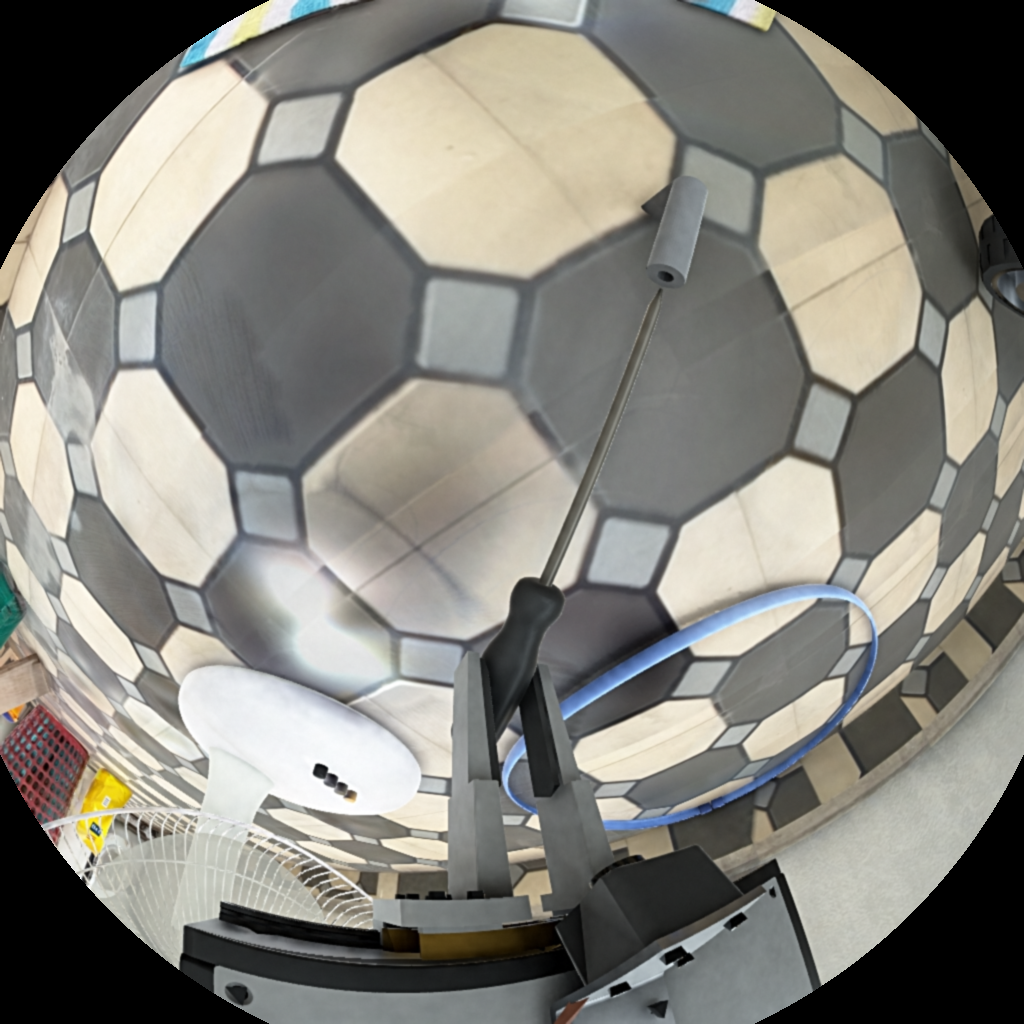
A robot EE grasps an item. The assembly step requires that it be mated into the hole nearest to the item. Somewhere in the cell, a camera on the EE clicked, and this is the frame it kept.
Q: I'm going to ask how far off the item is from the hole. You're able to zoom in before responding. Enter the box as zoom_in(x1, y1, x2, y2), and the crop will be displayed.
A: zoom_in(620, 240, 730, 350)
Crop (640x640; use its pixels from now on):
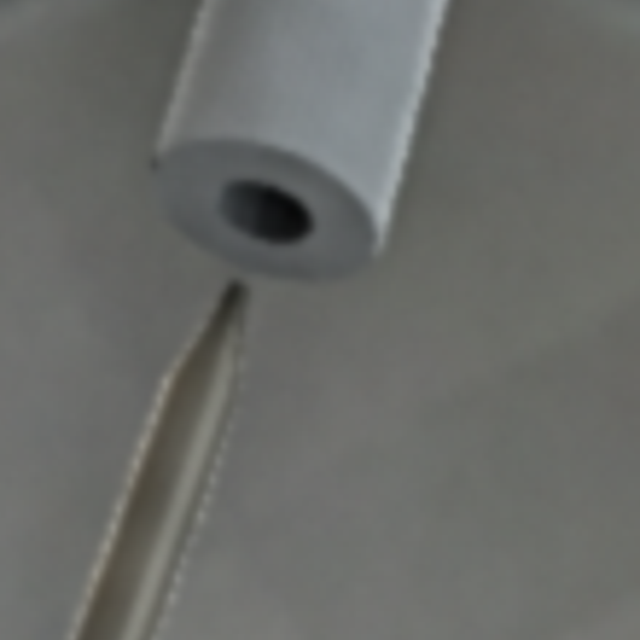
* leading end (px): [238, 287]
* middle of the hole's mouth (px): [263, 212]
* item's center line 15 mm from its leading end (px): [166, 494]
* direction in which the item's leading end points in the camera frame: [0.37, -0.92, -0.12]
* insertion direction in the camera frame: [0.35, -0.93, -0.09]
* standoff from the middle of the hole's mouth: 2.4 mm
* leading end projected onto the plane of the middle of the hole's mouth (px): [248, 257]
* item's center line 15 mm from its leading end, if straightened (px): [174, 493]
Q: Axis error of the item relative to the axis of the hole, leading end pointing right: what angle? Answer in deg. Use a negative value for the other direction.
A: 1
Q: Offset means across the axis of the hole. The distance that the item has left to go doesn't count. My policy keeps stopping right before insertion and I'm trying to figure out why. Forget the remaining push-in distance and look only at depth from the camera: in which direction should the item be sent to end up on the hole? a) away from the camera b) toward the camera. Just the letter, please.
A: b
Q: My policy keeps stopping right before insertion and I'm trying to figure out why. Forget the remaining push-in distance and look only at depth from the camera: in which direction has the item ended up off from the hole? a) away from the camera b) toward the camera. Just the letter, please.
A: a
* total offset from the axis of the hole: 5.2 mm
